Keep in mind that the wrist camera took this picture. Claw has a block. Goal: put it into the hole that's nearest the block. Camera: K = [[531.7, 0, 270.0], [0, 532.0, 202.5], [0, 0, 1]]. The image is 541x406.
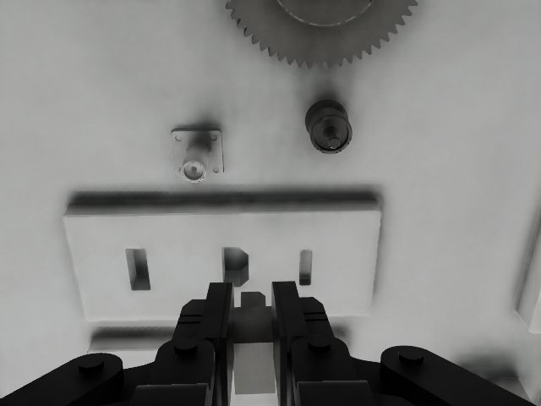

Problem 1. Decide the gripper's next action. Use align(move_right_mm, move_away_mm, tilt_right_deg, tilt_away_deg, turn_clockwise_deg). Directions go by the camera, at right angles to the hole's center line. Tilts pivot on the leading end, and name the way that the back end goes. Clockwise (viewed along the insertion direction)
align(-7.1, 2.1, 0, -1, 0)
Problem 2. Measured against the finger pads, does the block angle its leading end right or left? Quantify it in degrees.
0°
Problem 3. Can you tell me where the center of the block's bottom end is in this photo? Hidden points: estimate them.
(253, 310)
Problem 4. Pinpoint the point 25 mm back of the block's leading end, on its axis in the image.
(254, 367)
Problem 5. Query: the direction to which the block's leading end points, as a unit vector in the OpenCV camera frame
[-0.03, -0.49, 0.87]
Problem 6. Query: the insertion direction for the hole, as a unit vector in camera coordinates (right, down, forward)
[-0.02, -0.47, 0.88]
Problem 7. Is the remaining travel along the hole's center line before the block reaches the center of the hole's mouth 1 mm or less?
No
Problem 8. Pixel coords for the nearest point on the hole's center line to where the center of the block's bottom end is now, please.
(232, 315)
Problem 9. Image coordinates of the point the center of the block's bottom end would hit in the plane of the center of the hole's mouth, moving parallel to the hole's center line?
(254, 263)
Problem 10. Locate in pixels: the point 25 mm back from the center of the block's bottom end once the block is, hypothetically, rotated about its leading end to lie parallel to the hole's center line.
(253, 365)
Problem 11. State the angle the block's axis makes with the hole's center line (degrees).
1°
